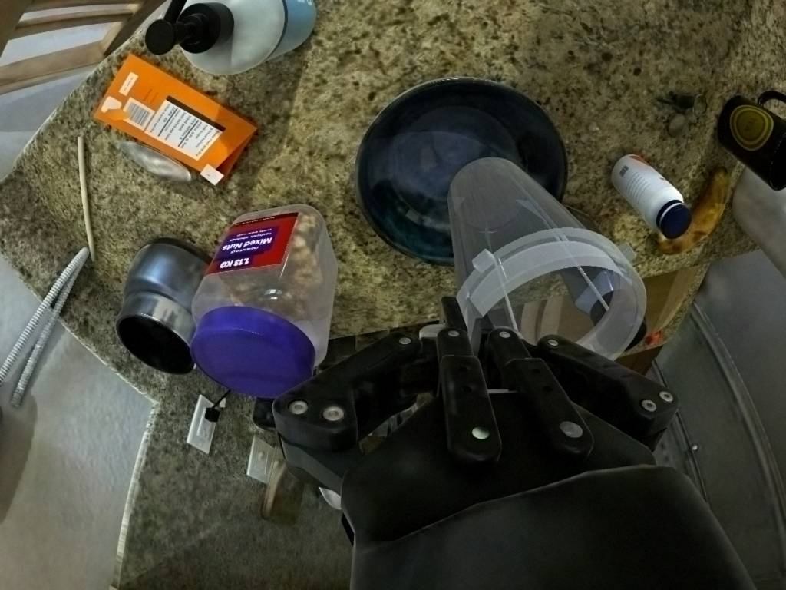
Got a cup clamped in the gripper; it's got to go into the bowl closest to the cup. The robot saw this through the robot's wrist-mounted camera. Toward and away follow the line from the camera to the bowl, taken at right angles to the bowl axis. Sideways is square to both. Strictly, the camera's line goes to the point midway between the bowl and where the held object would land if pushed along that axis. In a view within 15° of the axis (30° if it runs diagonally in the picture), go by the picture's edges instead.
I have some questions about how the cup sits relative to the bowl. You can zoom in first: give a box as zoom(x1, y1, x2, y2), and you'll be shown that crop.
zoom(310, 0, 710, 400)
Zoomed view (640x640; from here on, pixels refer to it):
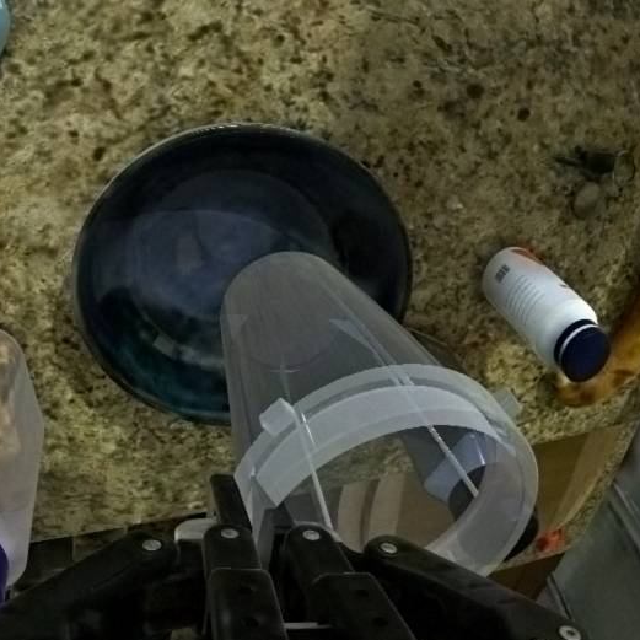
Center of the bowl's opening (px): (251, 296)
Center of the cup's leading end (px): (286, 313)
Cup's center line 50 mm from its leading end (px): (311, 360)
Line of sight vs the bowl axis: 30°
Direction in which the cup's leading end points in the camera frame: [0.00, -0.66, 0.75]
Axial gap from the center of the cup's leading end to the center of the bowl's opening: 4 mm
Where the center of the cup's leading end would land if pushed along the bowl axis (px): (284, 310)
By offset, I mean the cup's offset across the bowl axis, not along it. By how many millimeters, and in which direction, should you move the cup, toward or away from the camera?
16 mm toward the camera
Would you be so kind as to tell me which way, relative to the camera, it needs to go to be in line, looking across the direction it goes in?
Toward the camera
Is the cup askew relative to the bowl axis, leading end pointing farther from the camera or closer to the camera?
Farther
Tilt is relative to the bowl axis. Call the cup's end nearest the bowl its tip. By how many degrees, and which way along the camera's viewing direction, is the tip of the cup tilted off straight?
5° away from the camera
